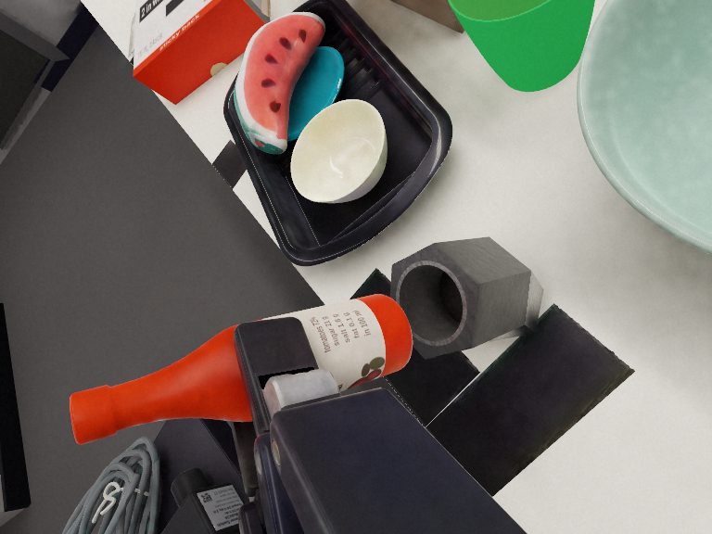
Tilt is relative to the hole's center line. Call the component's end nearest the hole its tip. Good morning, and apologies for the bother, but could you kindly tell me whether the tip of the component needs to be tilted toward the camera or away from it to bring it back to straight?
Away
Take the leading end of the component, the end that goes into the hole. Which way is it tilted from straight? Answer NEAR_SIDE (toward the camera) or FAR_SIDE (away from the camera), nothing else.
NEAR_SIDE
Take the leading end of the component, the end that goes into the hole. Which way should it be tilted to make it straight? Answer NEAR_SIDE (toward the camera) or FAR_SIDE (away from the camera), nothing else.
FAR_SIDE
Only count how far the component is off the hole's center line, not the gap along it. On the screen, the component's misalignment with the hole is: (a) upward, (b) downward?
(b) downward
